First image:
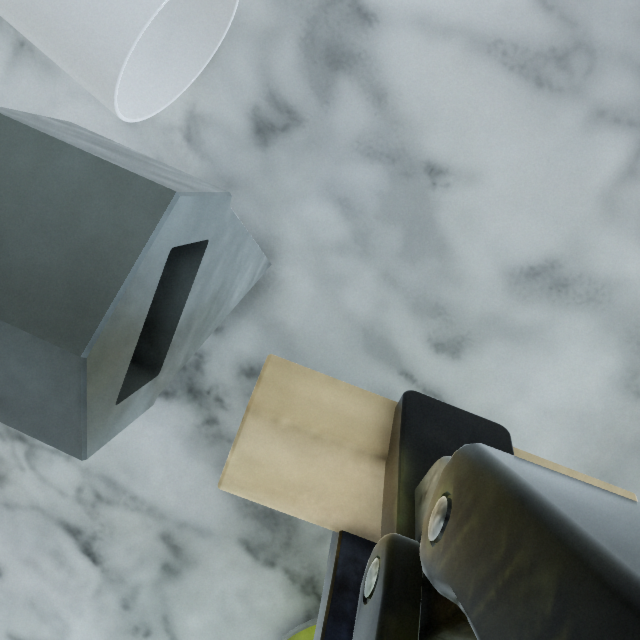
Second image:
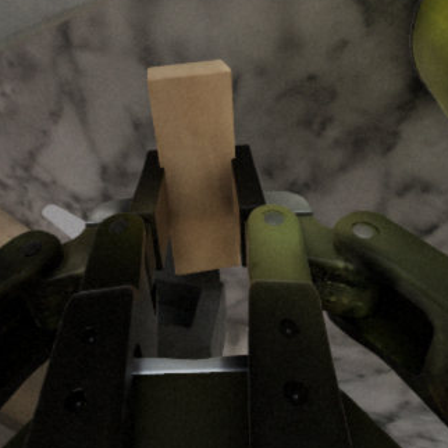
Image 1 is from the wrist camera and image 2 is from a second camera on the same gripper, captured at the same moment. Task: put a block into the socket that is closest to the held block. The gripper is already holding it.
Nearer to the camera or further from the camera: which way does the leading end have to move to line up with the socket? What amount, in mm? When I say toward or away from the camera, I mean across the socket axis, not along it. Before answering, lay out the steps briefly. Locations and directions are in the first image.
The first image: leading end at (241, 421), socket at (164, 318)
The second image: leading end at (205, 257), socket at (164, 300)
Let g be the gap along the axis, d the offset away from the first image's camera, and s the offset downward in the first image
s ≈ 10.6 mm
In the first image it looks 21.1 mm out along the axis: 0.96 g + 0.28 d - 0.01 s = 21.1
In the second image it looks 19.2 mm across the axis (right is positive): 0.81 d + 0.59 s = 19.2
Solving: g = 17.4 mm, d = 16.0 mm
Final answer: 16.0 mm nearer
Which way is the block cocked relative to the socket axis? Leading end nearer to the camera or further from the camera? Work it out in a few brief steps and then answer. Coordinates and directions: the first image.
If it were straight, the block would be seen about 84° from end-on
It's seen about 89° from end-on
Its tail end leans 89 - 84 = 5° further from the camera, so its leading end points nearer to the camera
Final answer: nearer
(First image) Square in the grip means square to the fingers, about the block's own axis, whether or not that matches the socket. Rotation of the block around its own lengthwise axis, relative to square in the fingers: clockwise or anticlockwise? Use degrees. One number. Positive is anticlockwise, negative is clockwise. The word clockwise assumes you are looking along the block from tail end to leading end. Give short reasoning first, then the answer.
Across its leading end, its midline runs from (230, 450) to (252, 394)
Square in the fingers, that would run from (231, 446) to (251, 398)
So it's rolled about 8° anticlockwise
Final answer: 8
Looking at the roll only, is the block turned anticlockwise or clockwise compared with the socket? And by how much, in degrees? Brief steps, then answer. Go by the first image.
Across its leading end, its midline runs from (230, 450) to (252, 394)
Matched to the socket, that would run from (234, 438) to (248, 406)
So it's rolled about 23° anticlockwise
Final answer: 23 degrees anticlockwise
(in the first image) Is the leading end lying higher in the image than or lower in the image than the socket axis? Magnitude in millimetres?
10.6 mm lower
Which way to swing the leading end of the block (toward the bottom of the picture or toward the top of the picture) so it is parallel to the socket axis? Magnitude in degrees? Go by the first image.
4 degrees up
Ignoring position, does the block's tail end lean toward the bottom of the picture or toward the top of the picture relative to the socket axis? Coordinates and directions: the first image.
up
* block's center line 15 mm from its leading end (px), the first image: (315, 449)
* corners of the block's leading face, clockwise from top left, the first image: (269, 350), (238, 432), (215, 489), (246, 406)
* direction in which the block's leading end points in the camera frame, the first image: [-0.93, -0.36, -0.05]
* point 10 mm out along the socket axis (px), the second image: (161, 284)
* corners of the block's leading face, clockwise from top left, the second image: (173, 248), (232, 239), (240, 266), (176, 276)
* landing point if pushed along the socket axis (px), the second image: (208, 285)
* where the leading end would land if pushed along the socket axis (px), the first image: (158, 382)
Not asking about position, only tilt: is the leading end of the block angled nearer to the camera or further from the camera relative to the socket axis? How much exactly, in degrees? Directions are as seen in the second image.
6 degrees nearer
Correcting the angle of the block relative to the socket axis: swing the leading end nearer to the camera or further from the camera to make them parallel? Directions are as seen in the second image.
further
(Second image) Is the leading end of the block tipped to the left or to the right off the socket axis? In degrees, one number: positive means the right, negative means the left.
-1
